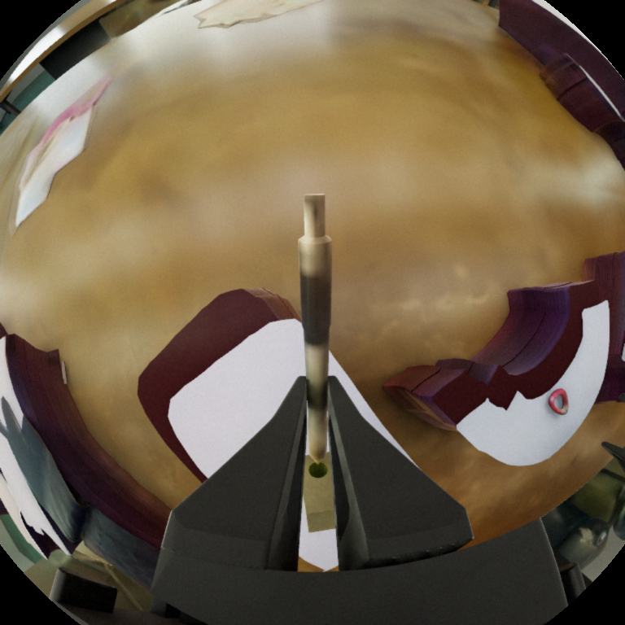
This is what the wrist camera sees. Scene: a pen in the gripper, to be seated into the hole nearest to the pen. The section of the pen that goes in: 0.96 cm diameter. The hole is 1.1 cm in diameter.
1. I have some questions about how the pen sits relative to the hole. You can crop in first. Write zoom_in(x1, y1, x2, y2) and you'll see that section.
zoom_in(260, 400, 360, 500)
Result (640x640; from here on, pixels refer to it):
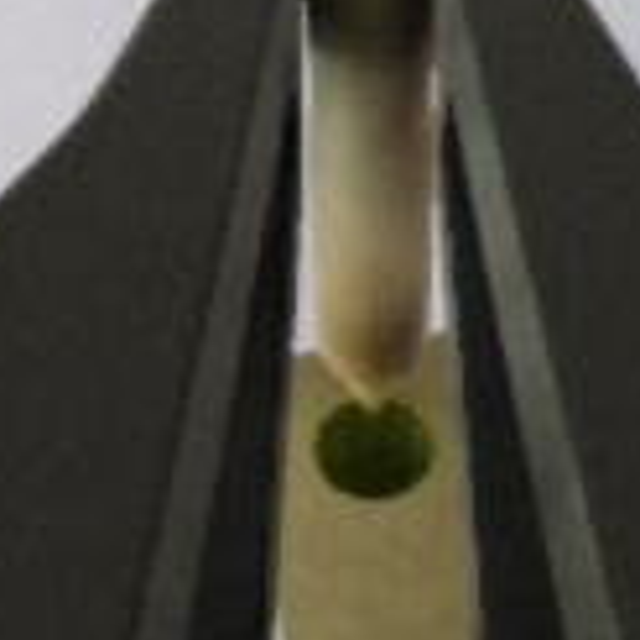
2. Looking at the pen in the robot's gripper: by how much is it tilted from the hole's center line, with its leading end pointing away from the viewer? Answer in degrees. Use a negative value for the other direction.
+1.2
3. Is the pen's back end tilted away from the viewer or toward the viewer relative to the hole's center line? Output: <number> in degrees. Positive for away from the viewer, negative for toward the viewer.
-1.2
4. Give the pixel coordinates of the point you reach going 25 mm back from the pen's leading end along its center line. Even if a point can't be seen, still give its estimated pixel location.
(371, 264)
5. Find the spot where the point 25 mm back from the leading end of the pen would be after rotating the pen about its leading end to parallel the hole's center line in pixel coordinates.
(371, 259)
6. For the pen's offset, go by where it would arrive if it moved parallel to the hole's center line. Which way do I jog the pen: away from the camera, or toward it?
toward
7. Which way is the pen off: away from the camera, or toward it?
away
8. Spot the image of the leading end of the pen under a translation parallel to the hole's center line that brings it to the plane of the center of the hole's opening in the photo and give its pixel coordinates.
(373, 411)
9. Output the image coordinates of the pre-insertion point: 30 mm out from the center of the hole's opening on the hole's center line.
(372, 269)
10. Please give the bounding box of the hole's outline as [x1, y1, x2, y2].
[313, 397, 435, 499]
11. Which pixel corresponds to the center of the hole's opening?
(374, 447)
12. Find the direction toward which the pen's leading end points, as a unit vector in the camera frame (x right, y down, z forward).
[0.02, 0.87, 0.49]
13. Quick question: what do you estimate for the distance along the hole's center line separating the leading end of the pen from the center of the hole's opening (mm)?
0.7
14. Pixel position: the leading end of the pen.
(373, 408)
